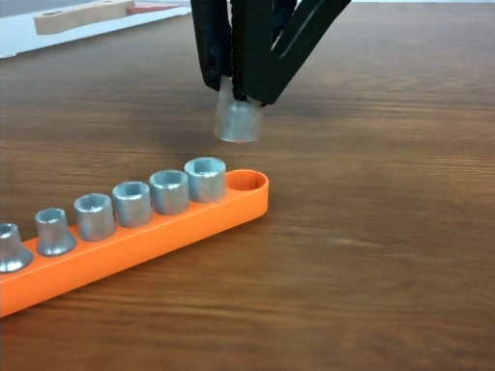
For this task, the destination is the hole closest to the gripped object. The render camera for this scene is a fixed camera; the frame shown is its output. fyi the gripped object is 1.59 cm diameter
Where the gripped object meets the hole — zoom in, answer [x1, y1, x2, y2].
[180, 80, 320, 220]
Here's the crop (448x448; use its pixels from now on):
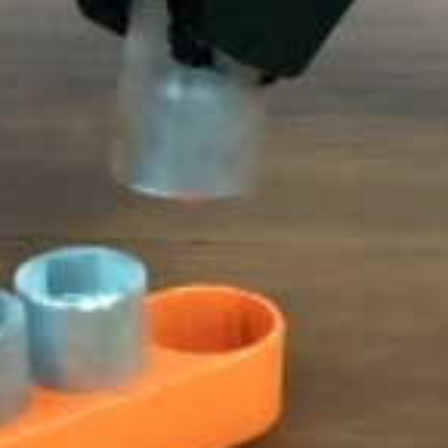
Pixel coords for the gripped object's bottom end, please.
(181, 184)
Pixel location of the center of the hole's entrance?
(205, 319)
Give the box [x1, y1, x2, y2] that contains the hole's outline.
[135, 288, 274, 353]
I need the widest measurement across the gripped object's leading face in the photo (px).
145
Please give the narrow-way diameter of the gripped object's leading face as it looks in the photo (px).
29
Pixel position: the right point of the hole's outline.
(275, 318)
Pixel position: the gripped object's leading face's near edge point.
(183, 200)
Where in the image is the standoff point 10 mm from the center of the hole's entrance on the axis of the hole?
(204, 241)
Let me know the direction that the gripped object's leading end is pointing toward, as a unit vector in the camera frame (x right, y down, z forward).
[-0.14, 0.95, 0.29]
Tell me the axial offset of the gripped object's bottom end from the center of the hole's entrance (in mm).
18
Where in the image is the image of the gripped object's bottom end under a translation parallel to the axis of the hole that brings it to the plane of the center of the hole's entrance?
(184, 330)
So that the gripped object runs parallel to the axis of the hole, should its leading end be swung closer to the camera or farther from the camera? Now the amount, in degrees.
11 degrees farther
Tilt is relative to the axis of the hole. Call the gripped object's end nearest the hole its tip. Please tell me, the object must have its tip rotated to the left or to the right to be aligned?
To the right.
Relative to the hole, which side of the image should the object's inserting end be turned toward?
Right
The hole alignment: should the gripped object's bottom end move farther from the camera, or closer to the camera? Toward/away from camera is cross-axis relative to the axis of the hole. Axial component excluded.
farther
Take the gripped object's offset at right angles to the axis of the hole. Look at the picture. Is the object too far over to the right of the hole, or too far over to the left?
left
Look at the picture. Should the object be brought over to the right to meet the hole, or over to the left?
right
